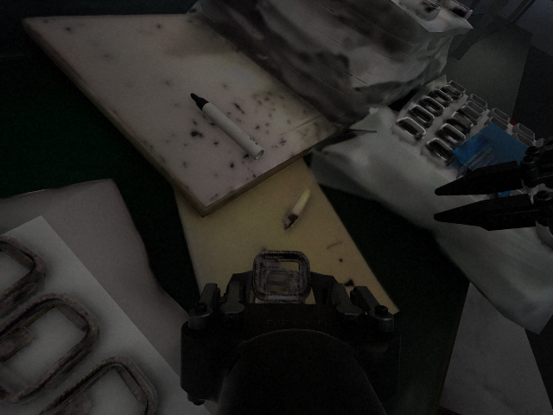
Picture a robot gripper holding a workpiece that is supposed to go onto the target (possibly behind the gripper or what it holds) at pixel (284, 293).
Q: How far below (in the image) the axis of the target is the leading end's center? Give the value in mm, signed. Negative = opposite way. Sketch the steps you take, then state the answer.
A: Leading end at (281, 277), target at (284, 293)
Gap along the axis ≈ 10.8 mm
Pushed straight on, it lands at (277, 282)
Its miss has a component of 10.7 px up in the image
Scale that way ≈ 1.1 px/mm
Offset = 10.7 / 1.1 = 9.7 mm
Final answer: -9.7
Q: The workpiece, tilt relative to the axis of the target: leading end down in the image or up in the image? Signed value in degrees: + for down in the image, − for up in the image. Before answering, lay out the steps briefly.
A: Leading end at (281, 277)
10 mm back along its center line: (281, 272)
If it were straight, that would be at (285, 273)
The difference has a component of 0.5 px up in the image
At about 1.13 px/mm, that's 0.5 / 1.13 = 0.4 mm
Its tail end leans asin(0.4 / 10) = 2° that way, so its leading end points down in the image
Final answer: 2
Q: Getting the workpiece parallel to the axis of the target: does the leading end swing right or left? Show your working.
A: Leading end at (281, 277)
10 mm back along its center line: (281, 272)
If it were straight, that would be at (285, 273)
The difference has a component of 3.2 px left
At about 1.13 px/mm, that's 3.2 / 1.13 = 2.8 mm
Its tail end leans asin(2.8 / 10) = 16° that way, so its leading end points right
Final answer: left
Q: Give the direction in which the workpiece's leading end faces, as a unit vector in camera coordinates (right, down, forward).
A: [-0.03, 0.64, 0.77]
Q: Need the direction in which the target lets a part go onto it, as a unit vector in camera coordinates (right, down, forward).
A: [-0.31, 0.58, 0.76]
